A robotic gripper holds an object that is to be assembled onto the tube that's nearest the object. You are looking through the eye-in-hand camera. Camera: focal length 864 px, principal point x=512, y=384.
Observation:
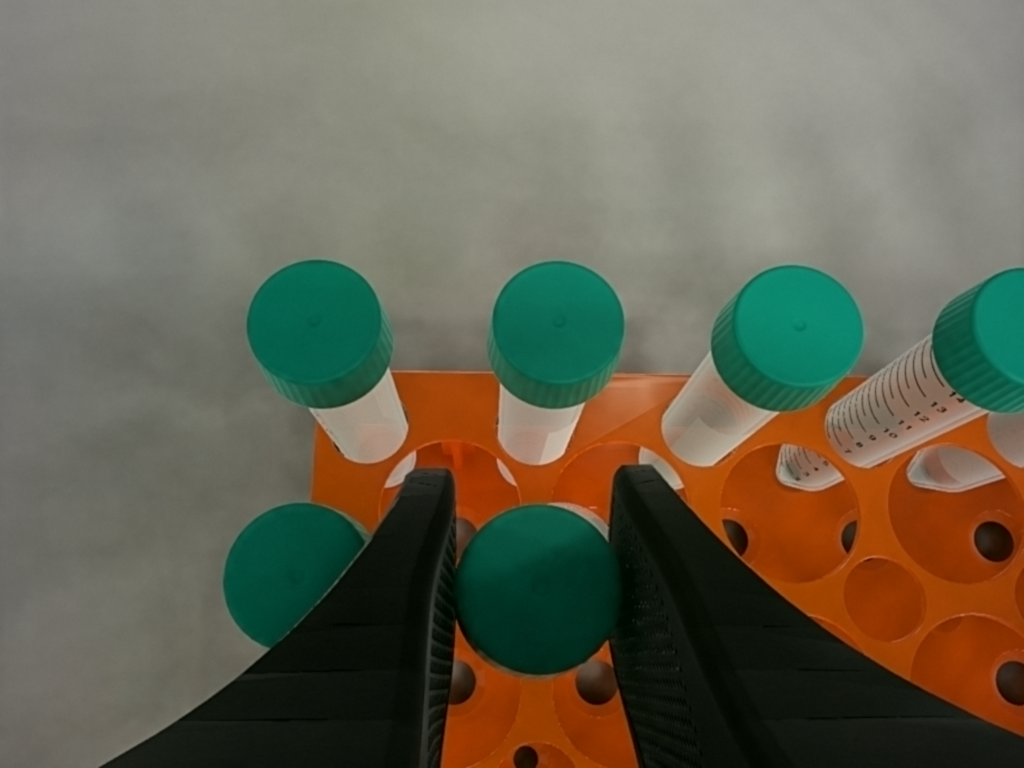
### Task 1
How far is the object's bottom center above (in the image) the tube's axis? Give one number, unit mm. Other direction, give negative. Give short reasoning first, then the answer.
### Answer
Bottom at x=534, y=592, tube at x=561, y=561
Gap along the axis ≈ 5.3 mm
Pushed straight on, it lands at x=532, y=595
Its miss has a component of 33.2 px down in the image
Scale that way ≈ 7.48 px/mm
Offset = 33.2 / 7.48 = 4.4 mm
=> -4.4
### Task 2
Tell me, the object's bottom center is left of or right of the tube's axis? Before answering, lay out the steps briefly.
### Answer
Bottom at x=534, y=592, tube at x=561, y=561
Gap along the axis ≈ 5.3 mm
Pushed straight on, it lands at x=532, y=595
Its miss has a component of 28.8 px left
Scale that way ≈ 7.31 px/mm
Offset = 28.8 / 7.31 = 3.9 mm
=> left
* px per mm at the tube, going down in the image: 7.4
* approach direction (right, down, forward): [-0.03, 0.29, 0.96]
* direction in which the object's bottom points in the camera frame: [-0.02, 0.29, 0.96]
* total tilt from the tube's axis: 0°
